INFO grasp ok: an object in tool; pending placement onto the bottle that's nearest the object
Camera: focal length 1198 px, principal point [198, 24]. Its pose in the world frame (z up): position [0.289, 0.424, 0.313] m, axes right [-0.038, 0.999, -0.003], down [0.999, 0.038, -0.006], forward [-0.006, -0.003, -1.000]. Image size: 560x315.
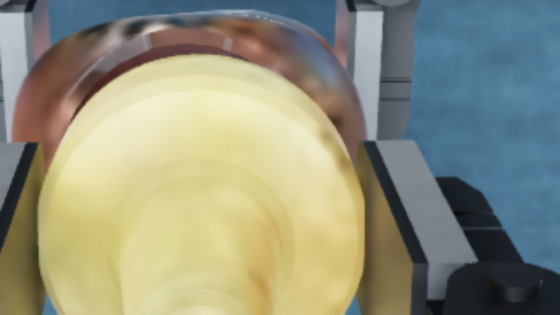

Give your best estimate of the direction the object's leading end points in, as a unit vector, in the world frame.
[-0.16, -0.01, -0.99]

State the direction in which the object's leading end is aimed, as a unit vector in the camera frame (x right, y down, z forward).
[0.00, -0.15, 0.99]

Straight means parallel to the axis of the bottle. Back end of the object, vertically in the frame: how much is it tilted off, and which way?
9°, down

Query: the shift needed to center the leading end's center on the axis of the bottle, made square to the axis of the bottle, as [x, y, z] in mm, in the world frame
[-3.1, -2.1, 0.0]

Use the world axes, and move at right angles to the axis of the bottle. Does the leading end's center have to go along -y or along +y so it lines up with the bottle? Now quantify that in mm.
2 mm -y

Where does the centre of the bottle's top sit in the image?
[187, 174]

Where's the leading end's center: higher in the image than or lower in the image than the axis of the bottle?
Lower

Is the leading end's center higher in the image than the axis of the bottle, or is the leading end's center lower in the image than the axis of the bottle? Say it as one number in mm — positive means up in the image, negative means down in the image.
-3

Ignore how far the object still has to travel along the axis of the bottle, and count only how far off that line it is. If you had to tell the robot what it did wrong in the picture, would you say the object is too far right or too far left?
I'd say it's too far right.

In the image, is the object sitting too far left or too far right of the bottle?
Right

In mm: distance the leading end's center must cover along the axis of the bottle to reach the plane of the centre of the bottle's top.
Unclear from nearly end-on: probably 0 to 15 mm. A side view would settle it.

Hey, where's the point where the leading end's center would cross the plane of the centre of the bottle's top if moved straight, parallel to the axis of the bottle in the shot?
[201, 197]

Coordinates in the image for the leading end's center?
[201, 204]
